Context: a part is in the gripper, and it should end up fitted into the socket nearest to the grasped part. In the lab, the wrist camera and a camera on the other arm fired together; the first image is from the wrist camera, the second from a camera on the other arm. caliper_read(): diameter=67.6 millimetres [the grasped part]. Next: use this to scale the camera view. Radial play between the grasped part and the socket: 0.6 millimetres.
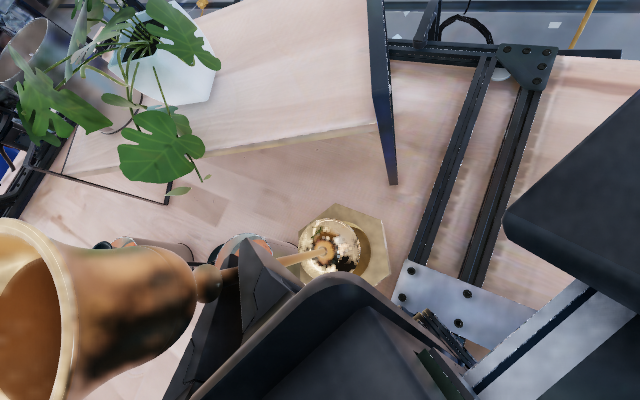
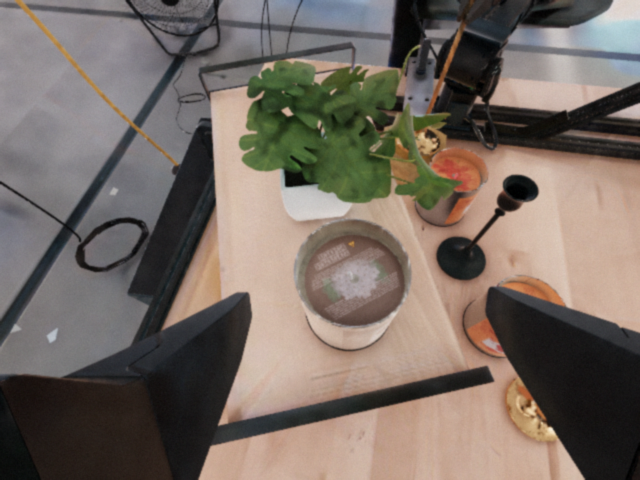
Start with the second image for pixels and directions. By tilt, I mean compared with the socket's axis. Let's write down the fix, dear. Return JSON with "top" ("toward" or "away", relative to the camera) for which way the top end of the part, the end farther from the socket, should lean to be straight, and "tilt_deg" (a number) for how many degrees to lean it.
{"top": "toward", "tilt_deg": 9}
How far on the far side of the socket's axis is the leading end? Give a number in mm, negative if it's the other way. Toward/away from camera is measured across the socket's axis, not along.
-8
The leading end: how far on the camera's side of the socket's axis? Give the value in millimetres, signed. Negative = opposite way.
+8
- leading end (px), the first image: [328, 249]
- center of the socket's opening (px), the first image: [339, 251]
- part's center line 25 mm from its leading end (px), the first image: [323, 251]
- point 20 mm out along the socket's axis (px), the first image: [335, 249]
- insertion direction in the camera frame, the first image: [0.31, 0.28, 0.91]
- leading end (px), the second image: [417, 141]
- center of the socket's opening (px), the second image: [413, 143]
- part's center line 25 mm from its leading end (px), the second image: [422, 127]
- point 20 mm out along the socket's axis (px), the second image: [416, 134]
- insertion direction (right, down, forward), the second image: [0.05, 0.46, 0.89]
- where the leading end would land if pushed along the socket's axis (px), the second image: [415, 148]
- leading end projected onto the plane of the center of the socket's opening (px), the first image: [332, 250]
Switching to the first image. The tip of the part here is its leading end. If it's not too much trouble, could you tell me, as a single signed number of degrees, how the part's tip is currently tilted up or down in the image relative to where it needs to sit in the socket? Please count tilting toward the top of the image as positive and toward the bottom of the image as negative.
+6°
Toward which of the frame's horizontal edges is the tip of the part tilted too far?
Toward the top edge
